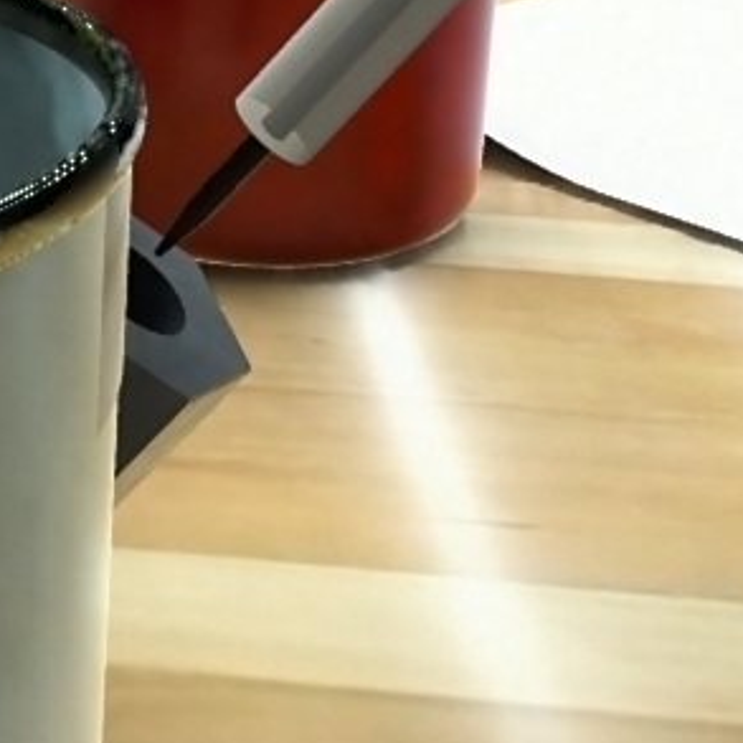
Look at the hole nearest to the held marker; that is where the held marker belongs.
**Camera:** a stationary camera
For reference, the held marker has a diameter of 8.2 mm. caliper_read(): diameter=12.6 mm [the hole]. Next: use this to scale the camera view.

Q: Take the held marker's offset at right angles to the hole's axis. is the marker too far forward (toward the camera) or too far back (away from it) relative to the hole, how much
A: too far forward, 3.7 mm

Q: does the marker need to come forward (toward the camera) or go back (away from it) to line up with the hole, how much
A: back, 3.7 mm

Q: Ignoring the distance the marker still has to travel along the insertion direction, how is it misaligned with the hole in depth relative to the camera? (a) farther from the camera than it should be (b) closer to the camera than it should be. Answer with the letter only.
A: b
